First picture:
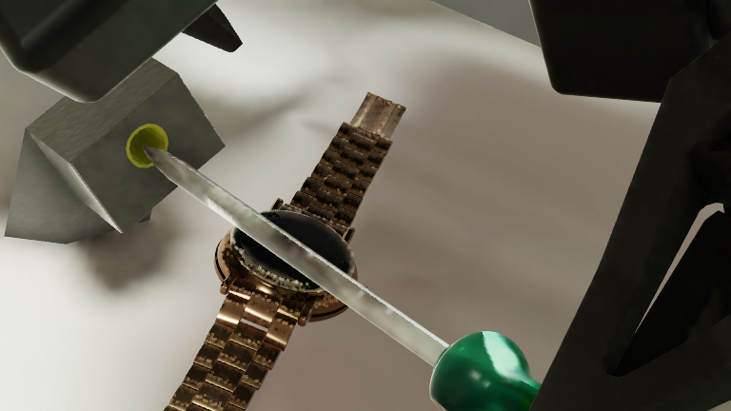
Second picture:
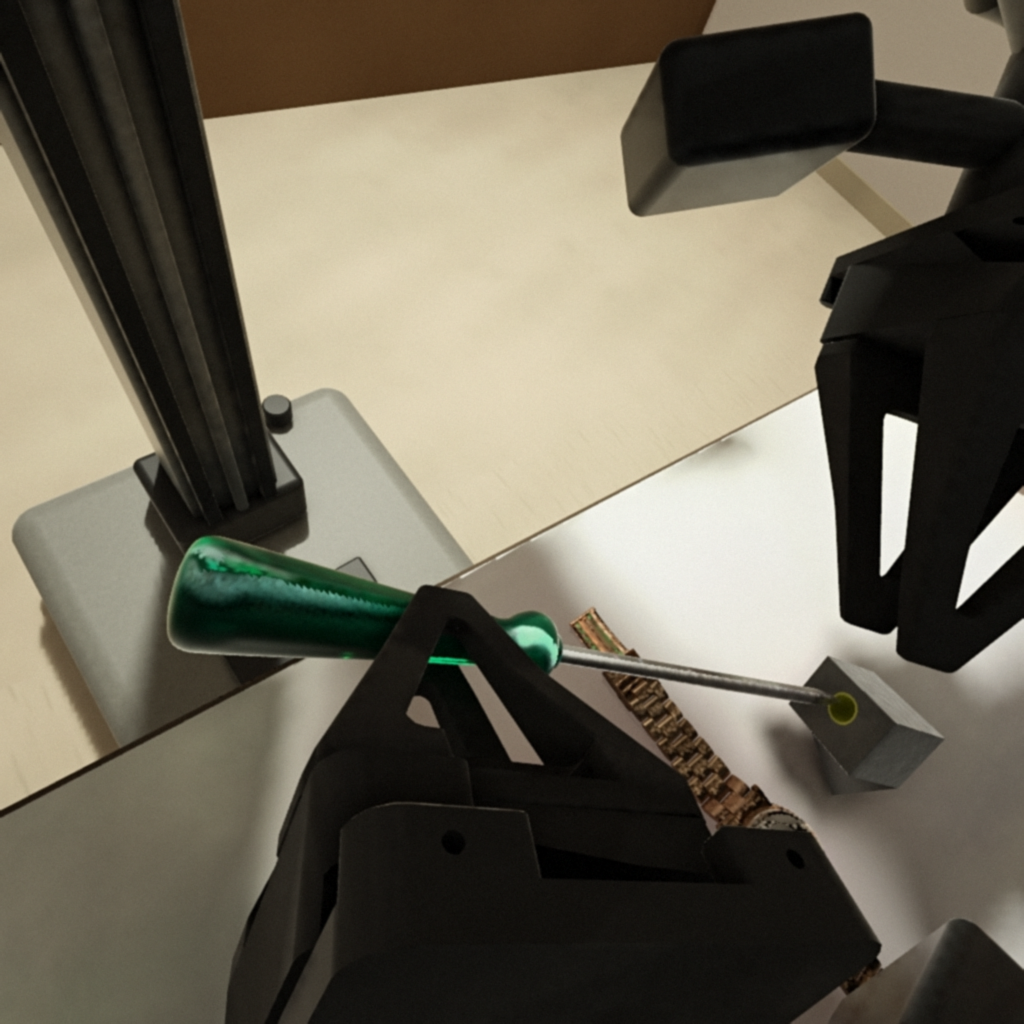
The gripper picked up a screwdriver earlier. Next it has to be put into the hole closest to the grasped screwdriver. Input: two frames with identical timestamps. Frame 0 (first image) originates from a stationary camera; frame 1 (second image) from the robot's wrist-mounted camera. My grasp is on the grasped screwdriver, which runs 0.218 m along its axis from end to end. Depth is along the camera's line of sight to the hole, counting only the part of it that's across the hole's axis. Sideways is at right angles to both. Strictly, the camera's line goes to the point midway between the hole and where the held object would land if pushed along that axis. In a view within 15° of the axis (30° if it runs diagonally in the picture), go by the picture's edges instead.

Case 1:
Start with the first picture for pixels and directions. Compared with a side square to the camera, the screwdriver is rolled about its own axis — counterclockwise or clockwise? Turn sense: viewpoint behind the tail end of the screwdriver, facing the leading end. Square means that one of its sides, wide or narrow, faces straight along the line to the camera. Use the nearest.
Clockwise
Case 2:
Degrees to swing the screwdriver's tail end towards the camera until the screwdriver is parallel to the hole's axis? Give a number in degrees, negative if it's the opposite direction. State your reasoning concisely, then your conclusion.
Leading end at (142, 146)
50 mm back along its center line: (256, 226)
If it were straight, that would be at (241, 217)
The difference has a component of 18.3 px farther from the camera
At about 3.6 px/mm, that's 18.3 / 3.6 = 5.1 mm
Its tail end leans asin(5.1 / 50) = 6° that way, so its leading end points closer to the camera
=> +6
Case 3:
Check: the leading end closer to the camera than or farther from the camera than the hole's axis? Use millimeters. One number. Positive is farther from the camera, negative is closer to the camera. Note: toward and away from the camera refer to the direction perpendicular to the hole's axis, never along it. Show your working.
The first picture: leading end at (142, 146), hole at (147, 145)
The second picture: leading end at (839, 700), hole at (842, 708)
Let g be the gap along the axis, d the offset away from the first picture's camera, and s the offset downward in the first picture
s ≈ 0.8 mm
In the first picture it looks -0.8 mm out along the axis: 0.54 g + 0.84 d = -0.8
In the second picture it looks -2.3 mm across the axis (down is positive): 0.98 d - 0.21 s = -2.3
Solving: g = 1.9 mm, d = -2.2 mm
=> -2.2
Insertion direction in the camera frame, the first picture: [-0.54, -0.34, 0.77]
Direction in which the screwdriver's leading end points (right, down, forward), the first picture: [-0.60, -0.38, 0.70]
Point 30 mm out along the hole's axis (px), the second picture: (785, 690)
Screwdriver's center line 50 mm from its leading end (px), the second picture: (735, 683)
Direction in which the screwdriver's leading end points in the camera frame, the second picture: [0.89, 0.23, 0.39]
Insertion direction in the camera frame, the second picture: [0.86, 0.33, 0.39]
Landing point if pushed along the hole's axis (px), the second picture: (843, 701)
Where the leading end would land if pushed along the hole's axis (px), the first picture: (139, 144)
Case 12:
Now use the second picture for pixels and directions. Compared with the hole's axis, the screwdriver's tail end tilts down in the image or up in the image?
Down
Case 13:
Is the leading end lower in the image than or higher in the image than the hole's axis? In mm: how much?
Higher, 2.3 mm
